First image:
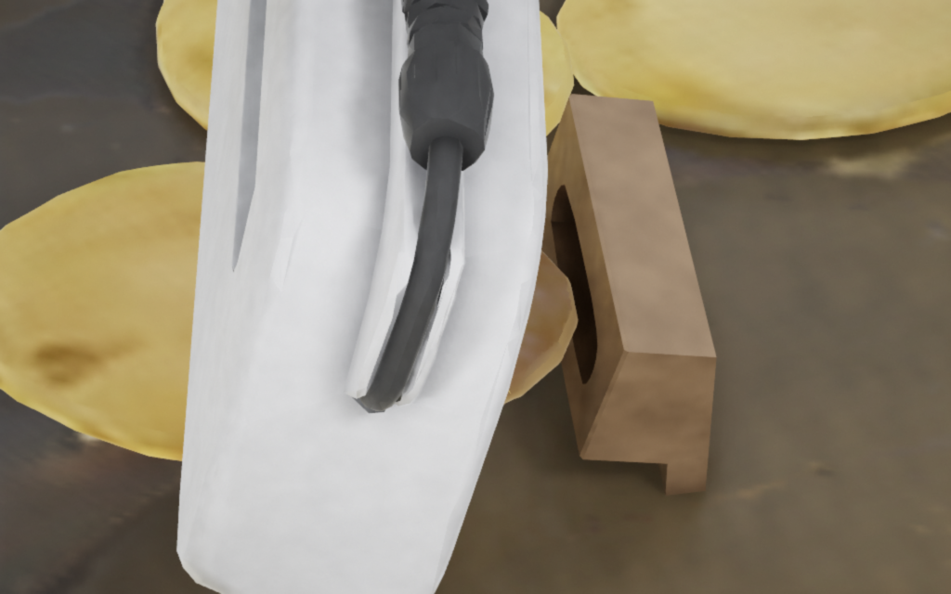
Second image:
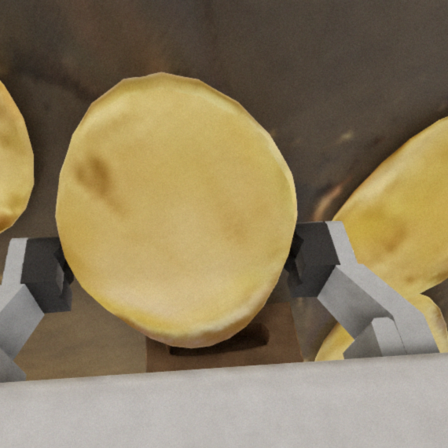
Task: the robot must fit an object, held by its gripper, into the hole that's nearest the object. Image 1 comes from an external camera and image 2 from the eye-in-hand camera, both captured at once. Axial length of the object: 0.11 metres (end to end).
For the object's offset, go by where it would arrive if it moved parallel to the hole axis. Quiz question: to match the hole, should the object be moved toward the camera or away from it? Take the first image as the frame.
Away from it
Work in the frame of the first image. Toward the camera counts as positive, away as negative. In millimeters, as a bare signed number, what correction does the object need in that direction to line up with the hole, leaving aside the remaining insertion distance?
-5.4
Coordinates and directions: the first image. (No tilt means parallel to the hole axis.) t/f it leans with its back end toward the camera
false
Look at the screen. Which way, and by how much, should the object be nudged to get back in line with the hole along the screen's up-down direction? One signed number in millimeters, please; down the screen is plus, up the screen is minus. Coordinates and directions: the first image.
-4.7 mm
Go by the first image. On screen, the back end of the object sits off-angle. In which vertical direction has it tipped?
Down
